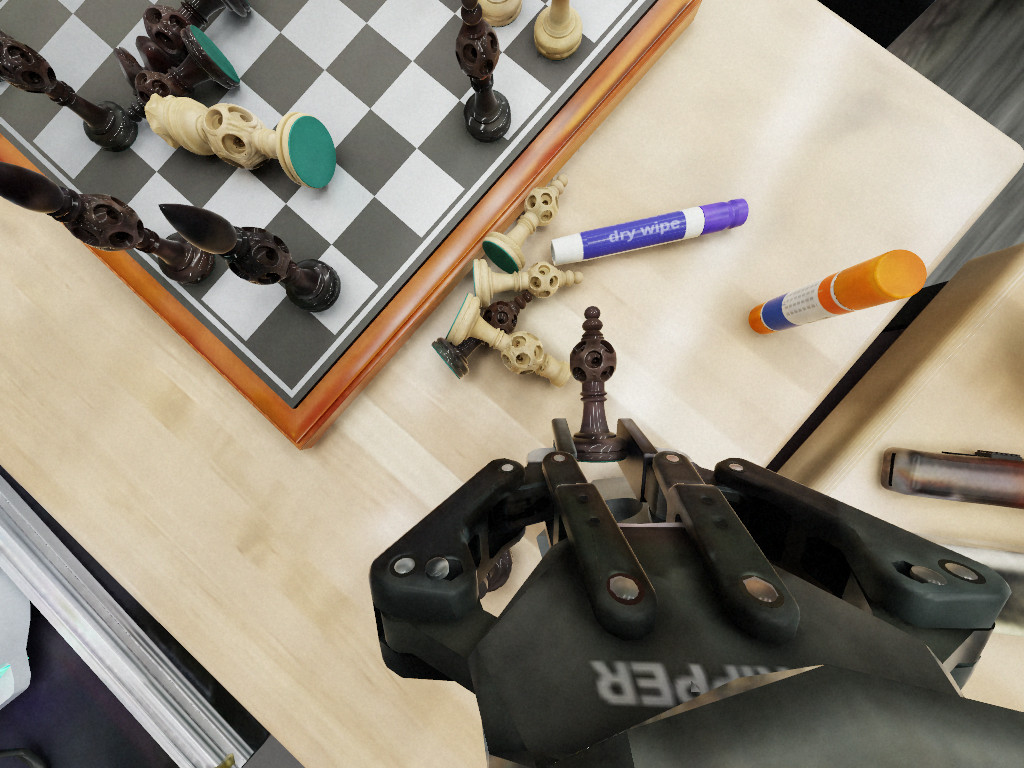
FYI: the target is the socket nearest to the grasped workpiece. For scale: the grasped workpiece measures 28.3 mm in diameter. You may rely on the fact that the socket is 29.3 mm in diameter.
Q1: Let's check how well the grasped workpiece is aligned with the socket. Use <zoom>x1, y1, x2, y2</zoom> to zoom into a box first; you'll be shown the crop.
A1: <zoom>440, 210, 830, 600</zoom>
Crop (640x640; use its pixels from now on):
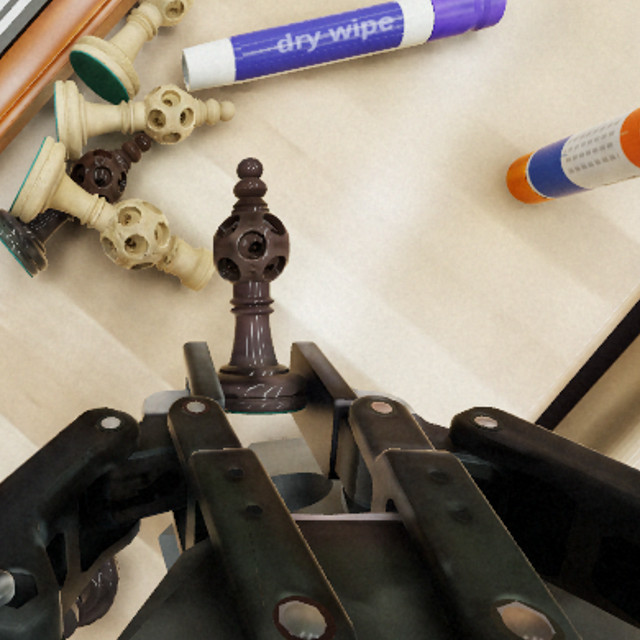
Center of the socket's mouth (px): (279, 492)
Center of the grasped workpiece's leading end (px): (254, 405)
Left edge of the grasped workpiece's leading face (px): (202, 405)
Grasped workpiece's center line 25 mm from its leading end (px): (251, 315)
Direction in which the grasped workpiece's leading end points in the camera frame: [0.02, 1.00, -0.04]
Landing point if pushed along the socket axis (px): (281, 499)

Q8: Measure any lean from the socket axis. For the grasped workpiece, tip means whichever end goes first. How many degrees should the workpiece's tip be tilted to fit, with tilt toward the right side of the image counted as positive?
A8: 14°

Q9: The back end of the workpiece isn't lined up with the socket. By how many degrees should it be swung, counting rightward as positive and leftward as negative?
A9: -14°

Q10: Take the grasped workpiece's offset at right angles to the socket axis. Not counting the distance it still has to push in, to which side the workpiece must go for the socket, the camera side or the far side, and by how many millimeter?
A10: To the far side, 5.4 mm.
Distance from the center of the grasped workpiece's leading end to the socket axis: 5.4 mm
